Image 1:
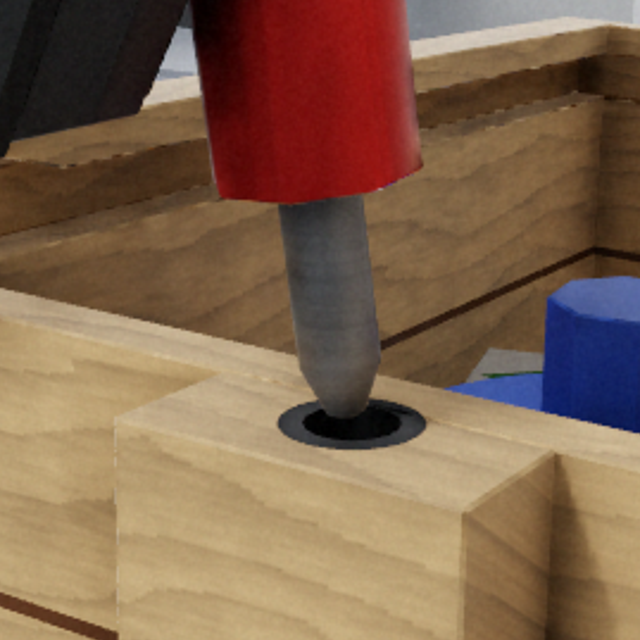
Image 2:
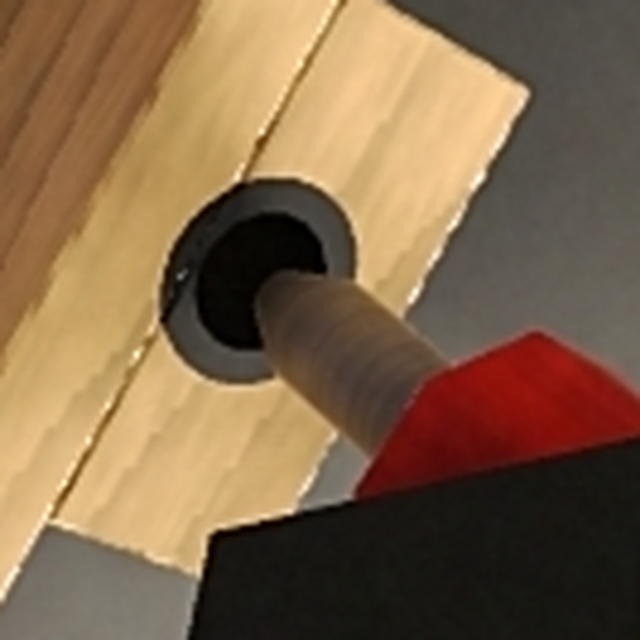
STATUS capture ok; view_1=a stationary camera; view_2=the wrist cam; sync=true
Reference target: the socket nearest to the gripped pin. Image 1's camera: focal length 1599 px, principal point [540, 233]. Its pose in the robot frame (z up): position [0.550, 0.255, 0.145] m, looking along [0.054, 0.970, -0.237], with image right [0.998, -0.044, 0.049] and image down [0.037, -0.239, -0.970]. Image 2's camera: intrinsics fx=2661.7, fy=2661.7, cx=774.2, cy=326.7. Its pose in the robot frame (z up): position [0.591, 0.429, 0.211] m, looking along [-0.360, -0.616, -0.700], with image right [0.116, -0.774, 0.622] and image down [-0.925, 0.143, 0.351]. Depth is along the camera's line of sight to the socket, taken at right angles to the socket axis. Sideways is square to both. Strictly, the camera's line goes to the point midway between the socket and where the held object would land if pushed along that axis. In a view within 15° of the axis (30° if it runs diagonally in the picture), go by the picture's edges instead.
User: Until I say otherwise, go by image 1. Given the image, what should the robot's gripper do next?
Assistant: Tilt the gripped pin's back end 8° right and 2° away from the camera, pivoting on its leading end. Then push it straight in.
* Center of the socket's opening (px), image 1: [352, 422]
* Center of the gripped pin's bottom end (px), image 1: [346, 412]
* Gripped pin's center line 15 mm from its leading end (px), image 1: [322, 217]
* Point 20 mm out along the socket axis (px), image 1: [358, 156]
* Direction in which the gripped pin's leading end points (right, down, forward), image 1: [0.08, 0.95, 0.29]
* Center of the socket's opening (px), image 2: [261, 281]
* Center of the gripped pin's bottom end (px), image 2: [277, 295]
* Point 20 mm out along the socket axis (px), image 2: [482, 435]
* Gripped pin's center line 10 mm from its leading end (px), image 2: [389, 391]
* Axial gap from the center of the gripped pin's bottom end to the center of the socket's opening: 1 mm
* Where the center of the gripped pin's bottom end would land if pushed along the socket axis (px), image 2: [268, 288]
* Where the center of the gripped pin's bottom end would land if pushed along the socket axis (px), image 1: [346, 424]

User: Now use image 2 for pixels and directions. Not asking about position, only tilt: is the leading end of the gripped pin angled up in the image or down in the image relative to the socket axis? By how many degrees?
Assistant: Up, 4°

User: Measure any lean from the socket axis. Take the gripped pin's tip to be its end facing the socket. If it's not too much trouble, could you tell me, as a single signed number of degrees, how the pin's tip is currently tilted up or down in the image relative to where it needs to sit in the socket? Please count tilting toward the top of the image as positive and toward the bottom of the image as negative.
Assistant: +4°

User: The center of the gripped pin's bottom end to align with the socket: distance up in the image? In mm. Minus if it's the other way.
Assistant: 0
